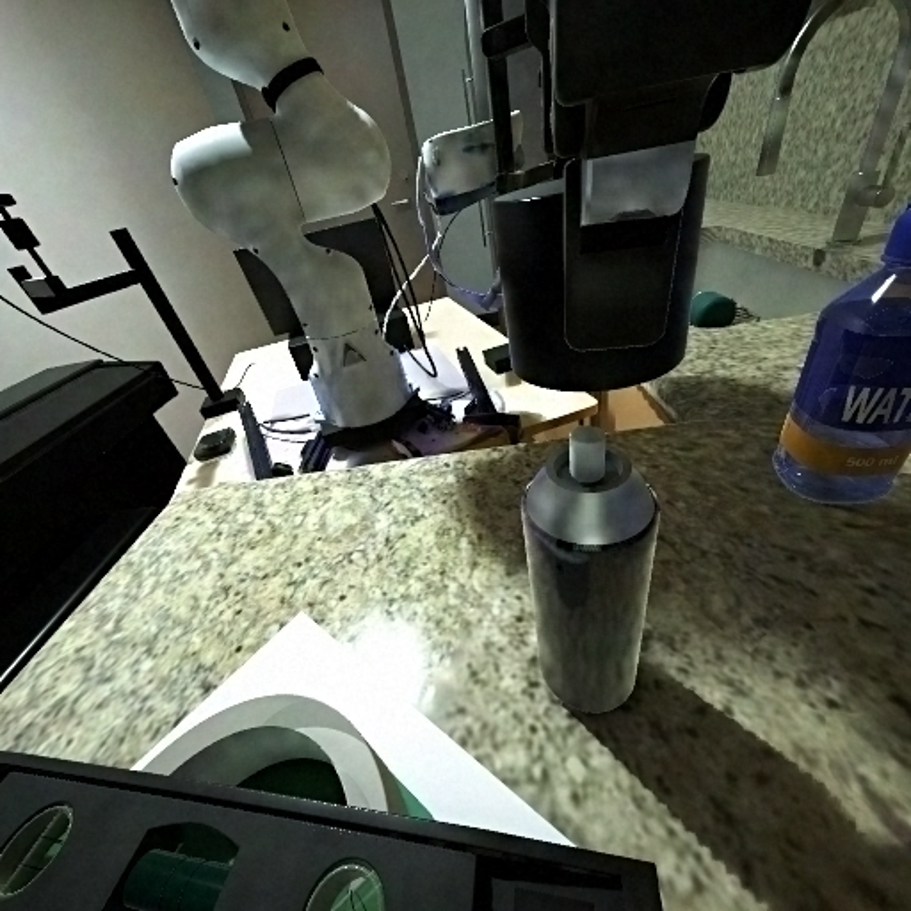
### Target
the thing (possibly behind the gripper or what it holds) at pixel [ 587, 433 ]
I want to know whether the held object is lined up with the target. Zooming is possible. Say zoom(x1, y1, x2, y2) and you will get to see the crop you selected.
zoom(470, 280, 720, 530)
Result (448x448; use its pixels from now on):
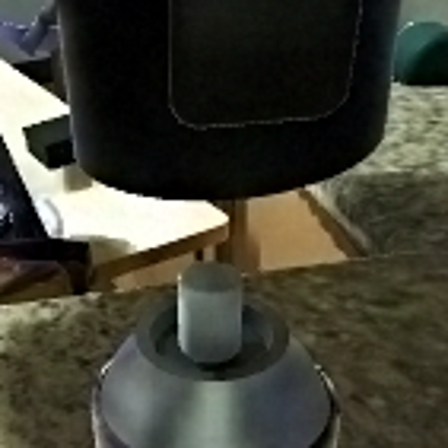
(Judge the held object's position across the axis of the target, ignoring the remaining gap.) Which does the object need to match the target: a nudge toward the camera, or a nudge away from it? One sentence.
It needs a nudge toward the camera.
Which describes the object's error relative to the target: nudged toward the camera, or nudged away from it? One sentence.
It's nudged away from the camera.
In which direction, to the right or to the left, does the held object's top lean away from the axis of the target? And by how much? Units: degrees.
1° left
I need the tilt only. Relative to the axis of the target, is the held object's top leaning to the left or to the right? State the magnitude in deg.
1° left
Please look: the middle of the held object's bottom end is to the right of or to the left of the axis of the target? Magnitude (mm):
1.4 mm right
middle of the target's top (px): [210, 275]
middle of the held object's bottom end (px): [219, 133]
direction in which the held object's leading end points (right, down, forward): [0.19, 0.80, 0.56]
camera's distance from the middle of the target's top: 14.7 cm
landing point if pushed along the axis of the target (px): [217, 260]
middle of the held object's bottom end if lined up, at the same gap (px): [210, 146]
